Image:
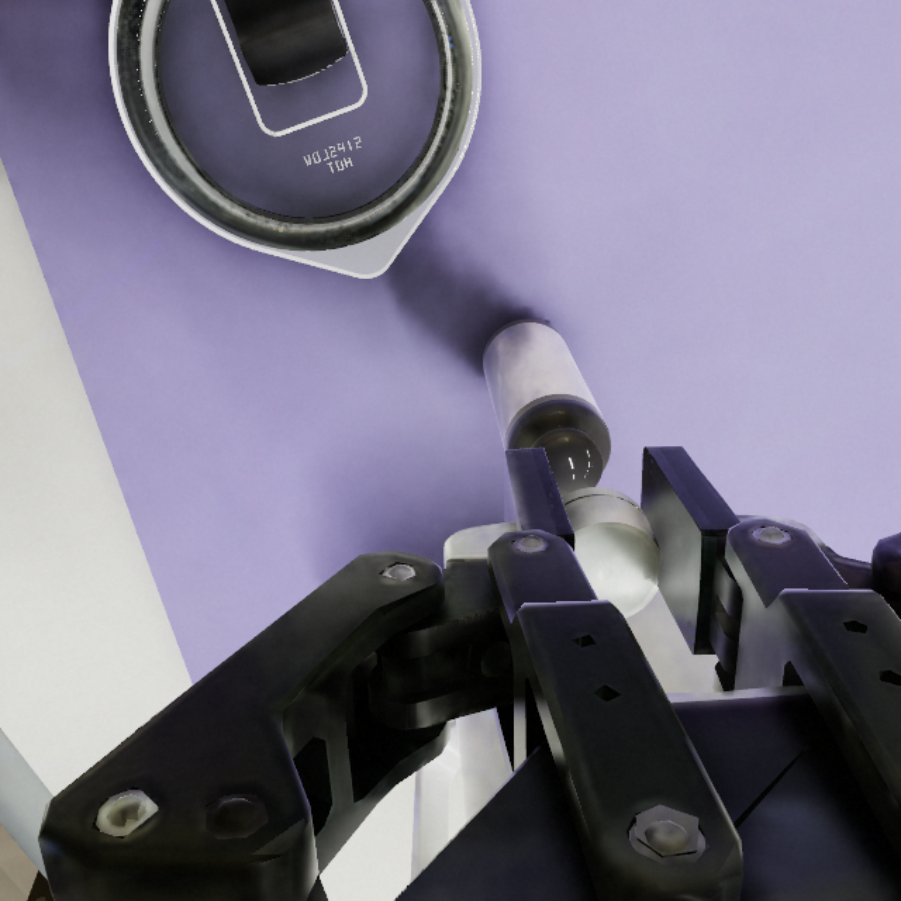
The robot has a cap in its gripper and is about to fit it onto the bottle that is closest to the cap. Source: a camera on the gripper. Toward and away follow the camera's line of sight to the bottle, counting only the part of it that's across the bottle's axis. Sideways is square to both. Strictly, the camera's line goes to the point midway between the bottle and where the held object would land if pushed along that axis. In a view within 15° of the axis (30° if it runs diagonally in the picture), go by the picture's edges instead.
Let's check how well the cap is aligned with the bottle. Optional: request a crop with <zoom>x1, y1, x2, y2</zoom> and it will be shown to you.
<zoom>490, 350, 790, 650</zoom>
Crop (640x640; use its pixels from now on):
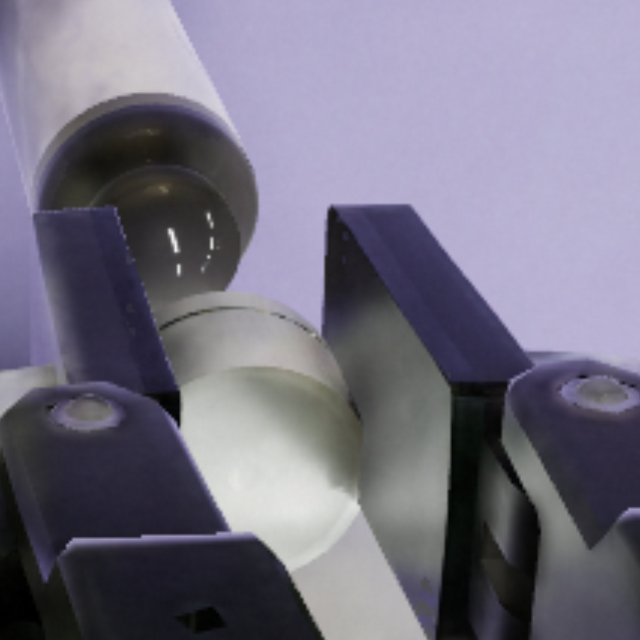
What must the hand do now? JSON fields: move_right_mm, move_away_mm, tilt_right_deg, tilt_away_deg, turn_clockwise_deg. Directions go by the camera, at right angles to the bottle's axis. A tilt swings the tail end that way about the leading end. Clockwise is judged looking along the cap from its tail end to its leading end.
{"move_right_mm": 0.0, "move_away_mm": 1.7, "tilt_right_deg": 0, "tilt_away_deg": 4, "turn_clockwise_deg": 0}
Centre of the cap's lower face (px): [216, 399]
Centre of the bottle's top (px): [163, 255]
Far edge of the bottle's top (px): [186, 318]
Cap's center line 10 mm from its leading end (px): [238, 457]
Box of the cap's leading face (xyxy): [95, 289, 337, 504]
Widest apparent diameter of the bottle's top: 159 px
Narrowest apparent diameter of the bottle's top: 136 px
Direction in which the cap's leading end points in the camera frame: [-0.04, -0.40, 0.92]
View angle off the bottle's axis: 30 deg
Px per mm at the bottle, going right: 9.8
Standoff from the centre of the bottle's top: 30.2 mm
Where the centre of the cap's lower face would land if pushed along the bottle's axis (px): [158, 241]
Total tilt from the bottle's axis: 4 deg
